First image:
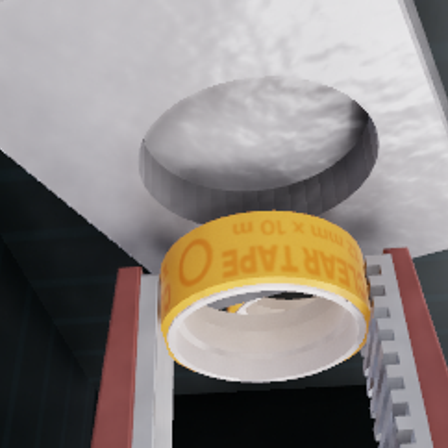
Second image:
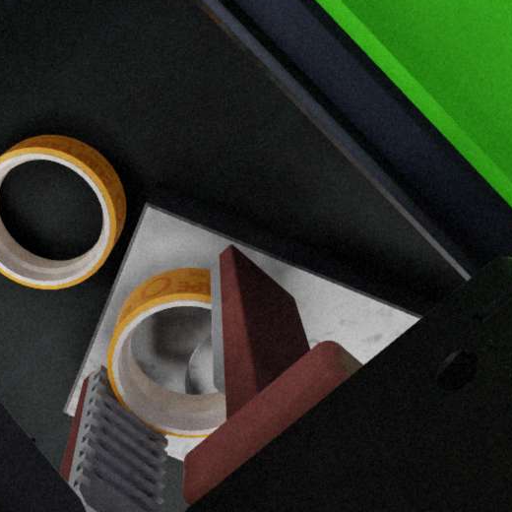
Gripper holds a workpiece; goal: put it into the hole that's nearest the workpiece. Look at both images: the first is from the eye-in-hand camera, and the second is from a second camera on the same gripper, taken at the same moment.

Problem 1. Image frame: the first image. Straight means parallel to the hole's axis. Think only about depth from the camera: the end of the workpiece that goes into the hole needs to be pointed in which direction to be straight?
Toward the camera

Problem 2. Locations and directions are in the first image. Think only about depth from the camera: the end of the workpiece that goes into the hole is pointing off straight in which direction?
Away from the camera

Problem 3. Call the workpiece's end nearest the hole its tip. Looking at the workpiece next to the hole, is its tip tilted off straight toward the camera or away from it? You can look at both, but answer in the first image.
Its tip is tilted off away from the camera.

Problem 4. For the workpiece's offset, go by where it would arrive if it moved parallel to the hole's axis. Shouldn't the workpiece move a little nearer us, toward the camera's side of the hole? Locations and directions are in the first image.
Yes
